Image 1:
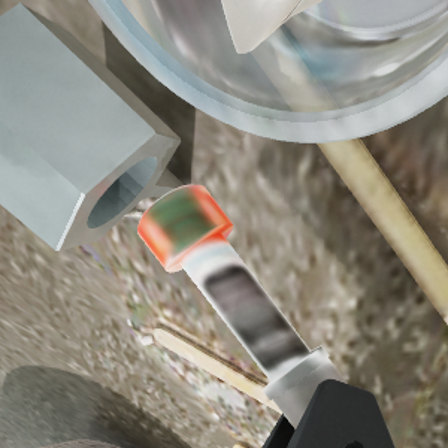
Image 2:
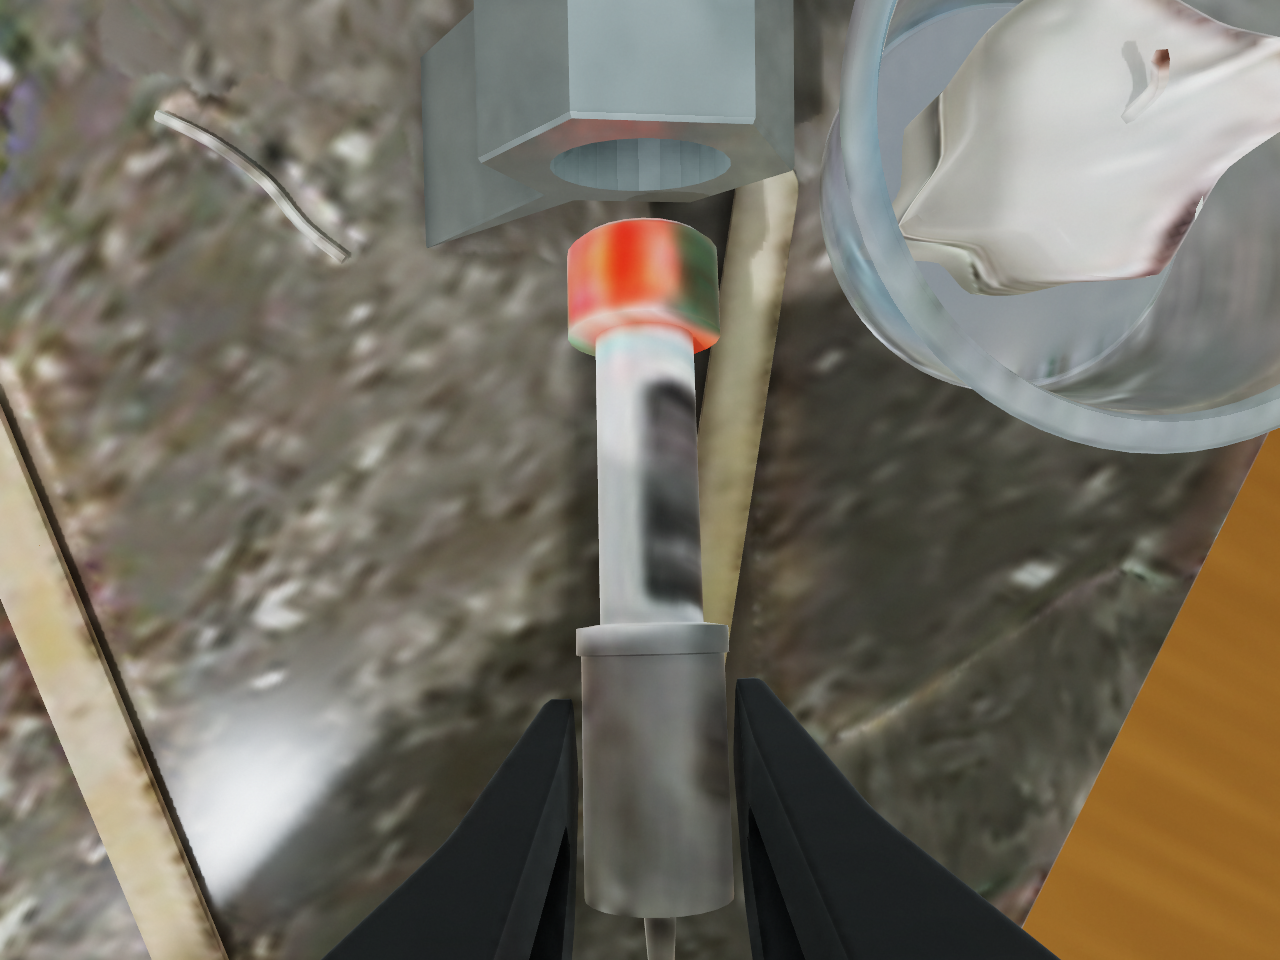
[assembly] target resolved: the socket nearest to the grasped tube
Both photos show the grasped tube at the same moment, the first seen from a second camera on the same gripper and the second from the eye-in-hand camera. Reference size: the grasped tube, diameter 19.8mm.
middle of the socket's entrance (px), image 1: (123, 193)
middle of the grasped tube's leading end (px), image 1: (169, 206)
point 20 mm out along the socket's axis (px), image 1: (189, 252)
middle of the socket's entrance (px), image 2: (640, 167)
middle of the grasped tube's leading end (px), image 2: (641, 247)
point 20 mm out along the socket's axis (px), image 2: (642, 326)
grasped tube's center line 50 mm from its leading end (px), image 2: (652, 626)
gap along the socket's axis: 9 mm
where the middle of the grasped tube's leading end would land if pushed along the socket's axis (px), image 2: (640, 180)
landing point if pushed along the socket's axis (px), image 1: (140, 180)
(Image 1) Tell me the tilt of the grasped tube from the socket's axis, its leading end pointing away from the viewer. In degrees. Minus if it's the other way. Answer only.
+9
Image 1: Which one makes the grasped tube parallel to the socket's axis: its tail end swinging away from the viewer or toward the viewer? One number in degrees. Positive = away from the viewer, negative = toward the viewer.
+9
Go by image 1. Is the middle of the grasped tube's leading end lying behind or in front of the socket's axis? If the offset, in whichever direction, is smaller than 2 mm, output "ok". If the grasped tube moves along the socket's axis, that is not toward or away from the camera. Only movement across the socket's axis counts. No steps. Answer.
behind
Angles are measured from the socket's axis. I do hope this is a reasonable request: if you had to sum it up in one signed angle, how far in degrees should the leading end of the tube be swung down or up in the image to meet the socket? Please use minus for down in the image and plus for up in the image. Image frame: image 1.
-10°
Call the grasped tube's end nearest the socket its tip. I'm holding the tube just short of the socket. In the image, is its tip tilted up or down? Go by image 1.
Up
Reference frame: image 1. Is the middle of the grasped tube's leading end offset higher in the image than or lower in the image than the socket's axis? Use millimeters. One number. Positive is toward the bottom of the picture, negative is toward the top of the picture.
-5
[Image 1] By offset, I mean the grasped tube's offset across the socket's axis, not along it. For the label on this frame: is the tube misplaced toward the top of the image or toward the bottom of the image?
Top
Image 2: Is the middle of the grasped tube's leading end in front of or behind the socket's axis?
behind
